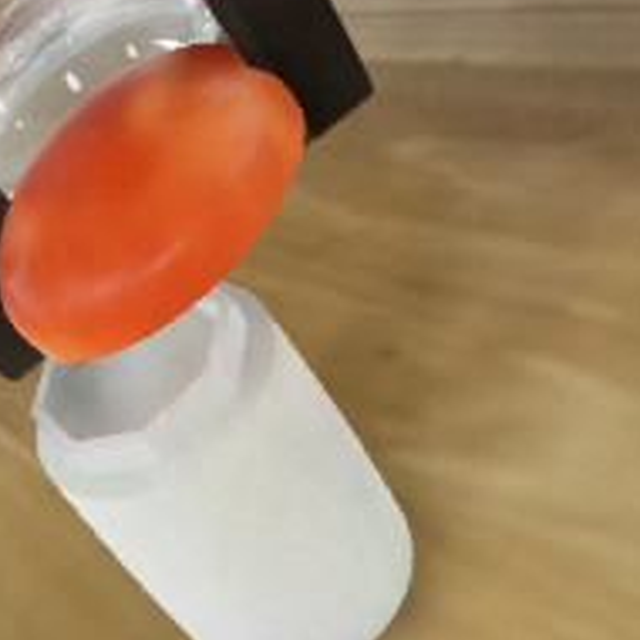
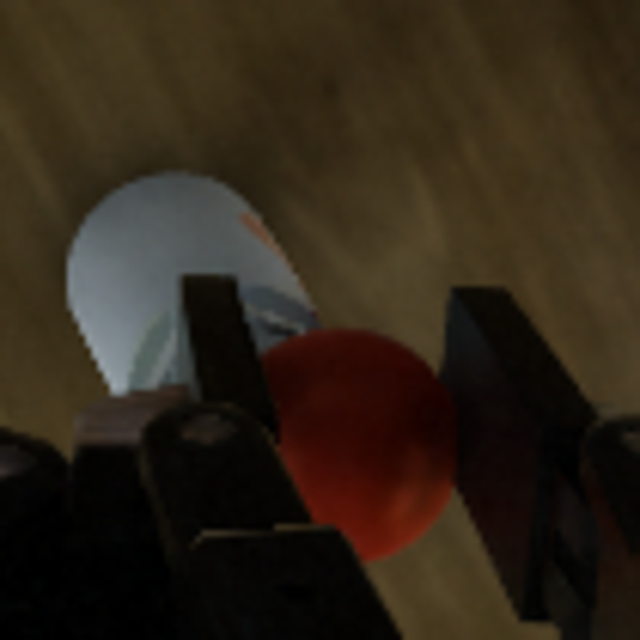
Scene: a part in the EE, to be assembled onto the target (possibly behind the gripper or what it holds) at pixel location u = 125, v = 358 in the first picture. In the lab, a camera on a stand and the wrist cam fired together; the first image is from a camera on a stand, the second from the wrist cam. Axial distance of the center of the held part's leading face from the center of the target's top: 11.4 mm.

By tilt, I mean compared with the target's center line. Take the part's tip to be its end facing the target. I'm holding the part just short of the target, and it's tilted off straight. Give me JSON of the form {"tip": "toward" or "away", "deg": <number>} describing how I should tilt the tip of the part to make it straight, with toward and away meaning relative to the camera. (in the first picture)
{"tip": "away", "deg": 5.7}

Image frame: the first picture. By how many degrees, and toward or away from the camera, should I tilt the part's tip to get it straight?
5.7 degrees, away from the camera.

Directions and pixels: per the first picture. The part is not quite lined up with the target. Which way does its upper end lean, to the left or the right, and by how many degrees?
To the left, 7.0°

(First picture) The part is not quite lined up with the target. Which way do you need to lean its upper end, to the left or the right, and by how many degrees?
To the right, 7.0°

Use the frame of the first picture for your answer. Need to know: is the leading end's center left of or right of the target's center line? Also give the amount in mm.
right, 9.0 mm

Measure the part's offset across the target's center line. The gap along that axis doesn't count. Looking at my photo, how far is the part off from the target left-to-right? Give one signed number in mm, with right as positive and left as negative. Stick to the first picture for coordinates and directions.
+9.0 mm
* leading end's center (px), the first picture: [153, 226]
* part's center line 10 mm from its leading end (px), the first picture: [79, 139]
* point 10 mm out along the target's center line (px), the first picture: [73, 291]
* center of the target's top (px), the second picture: [241, 398]
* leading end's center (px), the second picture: [336, 439]
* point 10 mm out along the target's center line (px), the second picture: [261, 433]
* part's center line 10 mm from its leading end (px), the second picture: [352, 473]
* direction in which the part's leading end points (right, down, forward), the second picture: [-0.01, -0.14, 0.99]
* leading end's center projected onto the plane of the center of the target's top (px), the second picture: [309, 399]
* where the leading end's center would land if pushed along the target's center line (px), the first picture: [207, 314]
